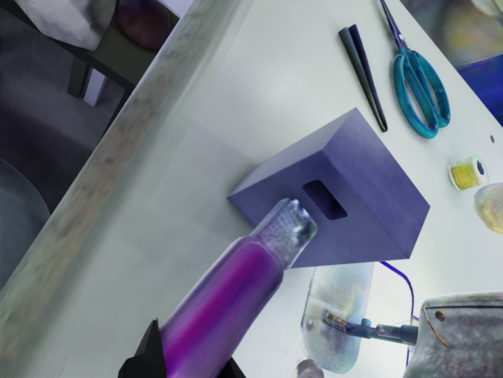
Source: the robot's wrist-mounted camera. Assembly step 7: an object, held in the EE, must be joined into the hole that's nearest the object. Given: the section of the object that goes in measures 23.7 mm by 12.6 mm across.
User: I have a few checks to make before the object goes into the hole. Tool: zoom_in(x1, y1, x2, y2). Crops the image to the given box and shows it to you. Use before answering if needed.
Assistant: zoom_in(190, 160, 390, 360)
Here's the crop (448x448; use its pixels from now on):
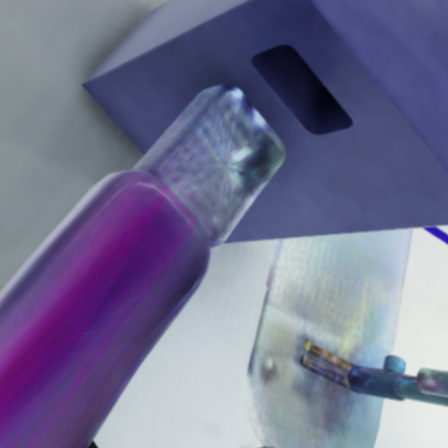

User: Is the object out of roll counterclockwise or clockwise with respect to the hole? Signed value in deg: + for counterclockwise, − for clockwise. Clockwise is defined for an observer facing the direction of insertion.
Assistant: -1

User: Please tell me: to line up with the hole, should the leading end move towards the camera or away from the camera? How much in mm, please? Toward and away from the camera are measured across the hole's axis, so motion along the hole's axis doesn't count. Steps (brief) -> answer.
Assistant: Leading end at (248, 116), hole at (301, 91)
Gap along the axis ≈ 7.8 mm
Pushed straight in, it lands at (264, 95)
Its miss has a component of 23.6 px away from the camera
Scale that way ≈ 2.66 px/mm
Offset = 23.6 / 2.66 = 8.9 mm
Answer: 8.9 mm towards

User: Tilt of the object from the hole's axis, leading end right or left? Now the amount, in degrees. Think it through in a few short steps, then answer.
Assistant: Leading end at (248, 116)
50 mm back along its center line: (117, 283)
If it were straight, that would be at (126, 285)
The difference has a component of 9.1 px left
At about 5.12 px/mm, that's 9.1 / 5.12 = 1.8 mm
Its rear end leans asin(1.8 / 50) = 2° that way, so its leading end points right
Answer: 2° right

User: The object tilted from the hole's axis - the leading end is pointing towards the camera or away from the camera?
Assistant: Towards

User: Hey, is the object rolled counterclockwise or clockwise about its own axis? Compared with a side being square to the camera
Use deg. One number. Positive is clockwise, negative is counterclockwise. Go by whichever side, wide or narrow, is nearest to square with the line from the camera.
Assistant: 23
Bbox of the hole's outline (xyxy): [246, 41, 357, 136]
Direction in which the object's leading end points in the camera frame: [0.60, -0.63, 0.49]
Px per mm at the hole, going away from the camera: 2.8
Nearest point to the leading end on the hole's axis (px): (285, 114)
